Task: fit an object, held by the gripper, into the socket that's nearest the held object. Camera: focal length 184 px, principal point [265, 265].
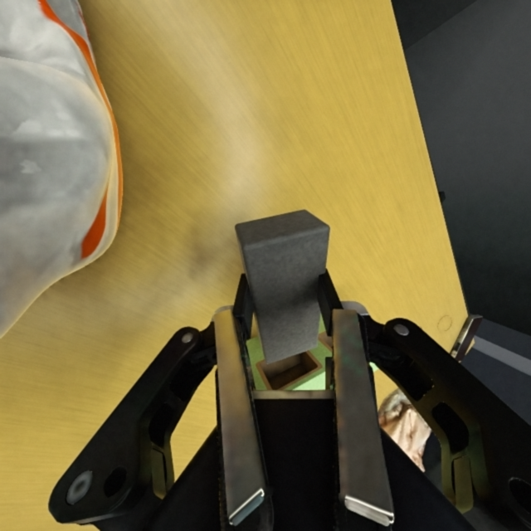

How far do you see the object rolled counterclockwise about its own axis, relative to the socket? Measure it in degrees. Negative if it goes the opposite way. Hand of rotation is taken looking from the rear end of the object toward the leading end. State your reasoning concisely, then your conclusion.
Across its leading end, its midline runs from [262, 349] to [310, 333]
Matched to the socket, that would run from [263, 353] to [307, 329]
So it's rolled about 11° clockwise
Final answer: -11

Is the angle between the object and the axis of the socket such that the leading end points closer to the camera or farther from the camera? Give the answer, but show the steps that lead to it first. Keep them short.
If it were straight, the object would be seen about 46° from end-on
It's seen about 31° from end-on
Its rear end leans 46 - 31 = 15° closer to the camera, so its leading end points farther from the camera
Final answer: Farther

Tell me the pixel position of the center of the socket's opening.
[288, 365]

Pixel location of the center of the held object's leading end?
[286, 341]

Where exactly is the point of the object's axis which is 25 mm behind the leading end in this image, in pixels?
[285, 325]

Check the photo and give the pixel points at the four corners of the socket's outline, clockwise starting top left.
[259, 363], [299, 344], [319, 367], [273, 391]

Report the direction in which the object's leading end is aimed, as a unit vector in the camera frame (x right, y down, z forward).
[0.11, 0.80, 0.58]

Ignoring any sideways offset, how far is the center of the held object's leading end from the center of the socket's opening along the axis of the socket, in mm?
28.6 mm

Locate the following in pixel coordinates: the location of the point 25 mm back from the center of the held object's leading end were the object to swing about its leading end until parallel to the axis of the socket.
[284, 319]

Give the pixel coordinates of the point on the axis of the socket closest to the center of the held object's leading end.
[286, 343]

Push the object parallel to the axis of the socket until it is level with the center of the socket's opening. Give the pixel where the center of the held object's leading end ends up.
[288, 363]
